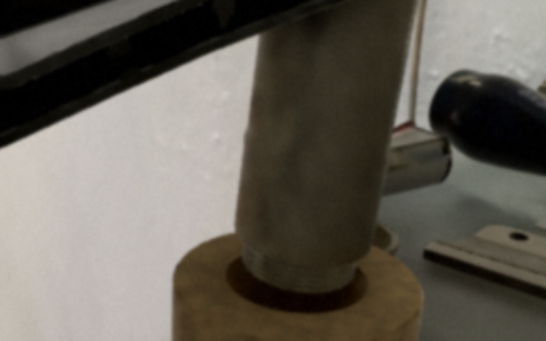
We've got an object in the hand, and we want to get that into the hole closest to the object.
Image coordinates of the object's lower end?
[297, 265]
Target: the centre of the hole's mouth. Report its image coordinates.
[296, 277]
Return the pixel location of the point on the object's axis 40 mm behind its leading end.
[334, 31]
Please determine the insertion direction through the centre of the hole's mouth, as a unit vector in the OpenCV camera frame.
[-0.03, 0.94, 0.35]
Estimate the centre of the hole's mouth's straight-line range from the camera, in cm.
13.0 cm
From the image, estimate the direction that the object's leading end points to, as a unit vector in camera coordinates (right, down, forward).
[-0.10, 0.92, 0.38]
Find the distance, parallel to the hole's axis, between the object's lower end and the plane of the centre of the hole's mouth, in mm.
1.3 mm
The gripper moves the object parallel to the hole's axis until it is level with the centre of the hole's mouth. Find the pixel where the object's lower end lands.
[296, 272]
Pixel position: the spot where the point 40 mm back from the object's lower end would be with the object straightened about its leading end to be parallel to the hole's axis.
[314, 28]
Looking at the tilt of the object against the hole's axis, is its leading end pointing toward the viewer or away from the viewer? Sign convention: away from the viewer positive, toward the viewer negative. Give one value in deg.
1
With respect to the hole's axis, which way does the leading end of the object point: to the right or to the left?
Left
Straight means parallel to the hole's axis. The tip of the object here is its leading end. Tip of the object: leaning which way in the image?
Left
